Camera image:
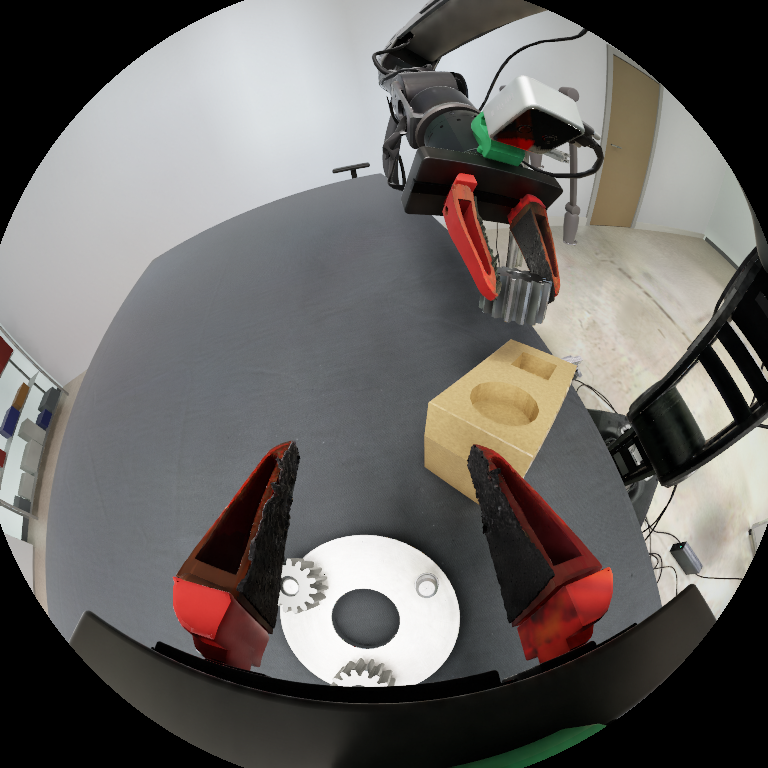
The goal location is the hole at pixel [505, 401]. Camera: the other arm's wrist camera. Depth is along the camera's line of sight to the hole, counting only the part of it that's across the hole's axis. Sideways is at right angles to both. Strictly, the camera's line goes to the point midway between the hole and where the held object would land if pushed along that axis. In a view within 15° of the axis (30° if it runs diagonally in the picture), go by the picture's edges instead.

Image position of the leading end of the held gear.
(511, 312)
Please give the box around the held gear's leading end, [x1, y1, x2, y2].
[479, 301, 543, 325]
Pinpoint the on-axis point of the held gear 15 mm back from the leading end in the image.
(515, 289)
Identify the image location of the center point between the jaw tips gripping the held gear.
(524, 296)
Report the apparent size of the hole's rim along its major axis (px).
70
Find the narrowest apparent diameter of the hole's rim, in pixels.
41
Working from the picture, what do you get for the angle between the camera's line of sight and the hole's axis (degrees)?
56
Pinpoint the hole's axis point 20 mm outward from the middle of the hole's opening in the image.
(513, 372)
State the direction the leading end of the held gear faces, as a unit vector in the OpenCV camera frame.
[0.01, 0.82, 0.57]
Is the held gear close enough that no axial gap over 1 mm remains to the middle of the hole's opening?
no
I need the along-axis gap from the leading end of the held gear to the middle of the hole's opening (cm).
4.46
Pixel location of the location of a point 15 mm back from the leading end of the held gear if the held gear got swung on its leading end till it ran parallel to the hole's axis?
(515, 289)
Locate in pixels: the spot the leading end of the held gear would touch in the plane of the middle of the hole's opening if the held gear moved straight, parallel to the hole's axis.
(498, 373)
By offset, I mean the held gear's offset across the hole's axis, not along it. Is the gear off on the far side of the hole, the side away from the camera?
Yes
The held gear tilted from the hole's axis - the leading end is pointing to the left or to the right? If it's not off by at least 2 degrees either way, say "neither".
neither
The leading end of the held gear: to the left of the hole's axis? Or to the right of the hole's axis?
left
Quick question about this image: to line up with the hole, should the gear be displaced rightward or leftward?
It should be displaced rightward.
